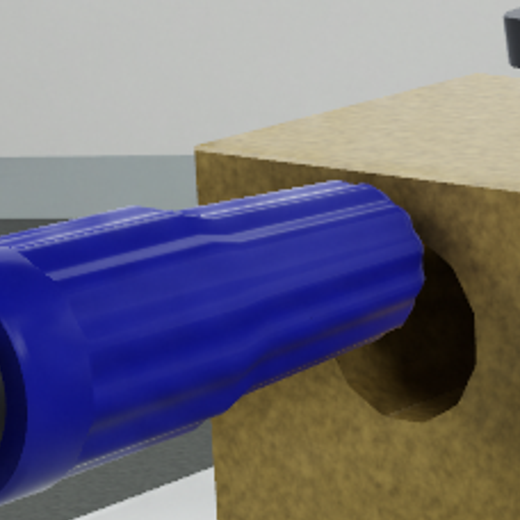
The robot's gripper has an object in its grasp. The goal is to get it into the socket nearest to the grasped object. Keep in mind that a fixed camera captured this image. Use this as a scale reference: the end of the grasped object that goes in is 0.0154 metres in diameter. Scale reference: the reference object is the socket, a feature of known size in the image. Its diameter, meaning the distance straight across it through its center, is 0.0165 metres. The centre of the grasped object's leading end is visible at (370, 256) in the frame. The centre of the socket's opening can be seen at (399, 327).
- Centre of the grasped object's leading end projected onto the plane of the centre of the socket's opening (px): (378, 253)
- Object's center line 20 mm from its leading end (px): (212, 303)
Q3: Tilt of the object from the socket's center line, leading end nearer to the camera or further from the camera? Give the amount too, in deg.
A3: 0°
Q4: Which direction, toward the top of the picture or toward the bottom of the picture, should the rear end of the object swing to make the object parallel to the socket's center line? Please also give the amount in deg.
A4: 0°
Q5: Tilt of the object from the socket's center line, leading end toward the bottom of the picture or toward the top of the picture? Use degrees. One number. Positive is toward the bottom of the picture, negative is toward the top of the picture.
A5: 0
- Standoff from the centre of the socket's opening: 1.0 mm
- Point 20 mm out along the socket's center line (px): (242, 380)
